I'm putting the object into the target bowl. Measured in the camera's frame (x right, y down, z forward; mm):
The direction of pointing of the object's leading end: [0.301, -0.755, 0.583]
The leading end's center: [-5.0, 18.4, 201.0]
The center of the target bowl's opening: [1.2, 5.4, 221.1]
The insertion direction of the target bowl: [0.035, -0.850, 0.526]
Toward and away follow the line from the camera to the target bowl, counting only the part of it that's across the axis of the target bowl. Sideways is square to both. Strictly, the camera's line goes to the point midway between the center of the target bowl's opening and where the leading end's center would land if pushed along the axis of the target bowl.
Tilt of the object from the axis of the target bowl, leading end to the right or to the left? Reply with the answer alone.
right
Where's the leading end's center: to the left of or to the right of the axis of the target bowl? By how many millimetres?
5.8 mm left
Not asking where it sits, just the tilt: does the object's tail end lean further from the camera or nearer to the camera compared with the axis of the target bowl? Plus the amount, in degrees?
5 degrees nearer
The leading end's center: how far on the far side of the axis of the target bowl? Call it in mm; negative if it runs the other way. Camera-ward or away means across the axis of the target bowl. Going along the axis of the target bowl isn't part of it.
-10.1
